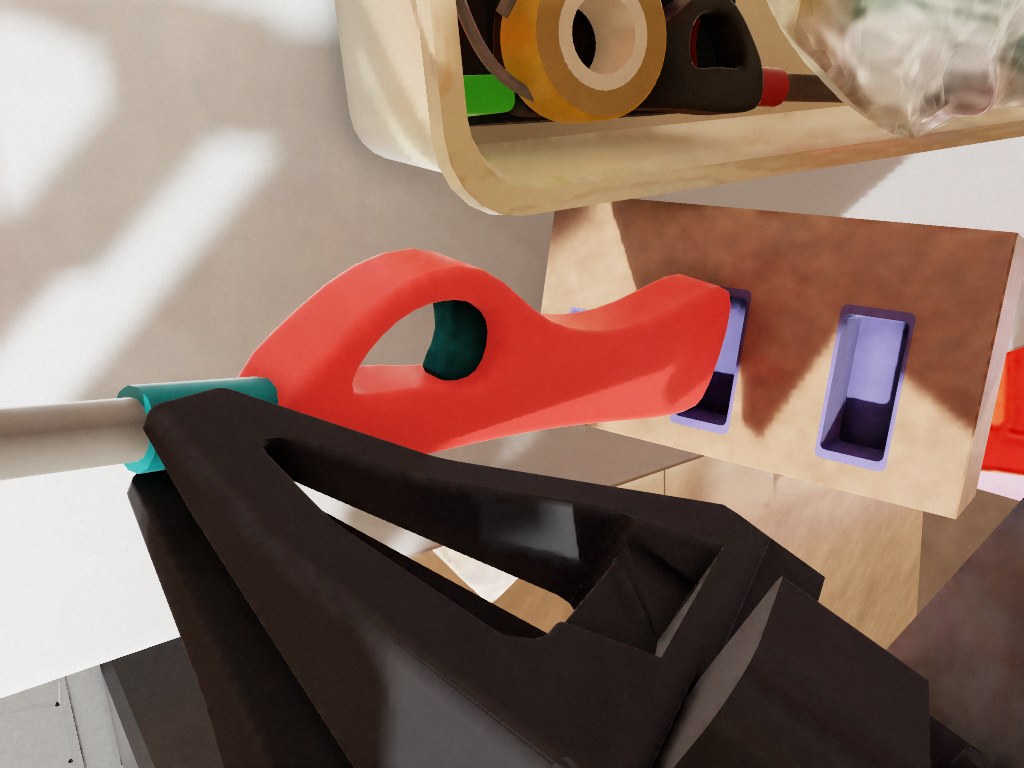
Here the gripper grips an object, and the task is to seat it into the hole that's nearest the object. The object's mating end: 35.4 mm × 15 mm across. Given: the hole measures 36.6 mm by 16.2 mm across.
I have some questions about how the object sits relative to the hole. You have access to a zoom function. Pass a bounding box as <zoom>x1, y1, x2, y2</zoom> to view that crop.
<zoom>350, 120, 790, 560</zoom>
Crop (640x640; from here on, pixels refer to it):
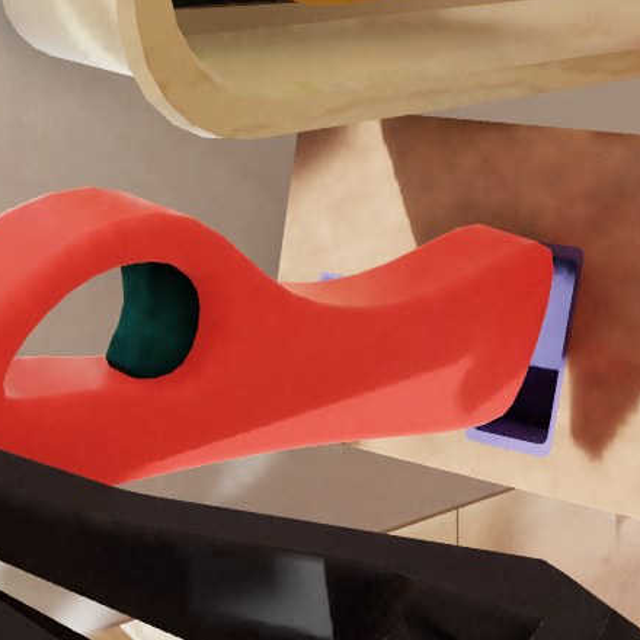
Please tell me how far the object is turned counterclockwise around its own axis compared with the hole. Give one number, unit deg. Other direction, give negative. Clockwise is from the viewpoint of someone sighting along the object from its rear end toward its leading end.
-8
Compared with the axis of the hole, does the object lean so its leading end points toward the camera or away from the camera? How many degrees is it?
Toward, 5 deg
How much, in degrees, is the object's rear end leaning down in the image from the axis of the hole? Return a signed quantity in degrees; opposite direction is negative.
1
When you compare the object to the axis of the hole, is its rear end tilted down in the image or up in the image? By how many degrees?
Down, 1 deg
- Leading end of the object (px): (508, 322)
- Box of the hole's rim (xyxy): [470, 248, 578, 446]
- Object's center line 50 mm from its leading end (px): (364, 332)
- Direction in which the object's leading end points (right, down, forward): [0.63, -0.07, 0.77]
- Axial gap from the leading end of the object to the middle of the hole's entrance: 6.0 mm
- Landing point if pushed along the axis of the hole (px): (520, 322)
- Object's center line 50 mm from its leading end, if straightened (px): (388, 326)
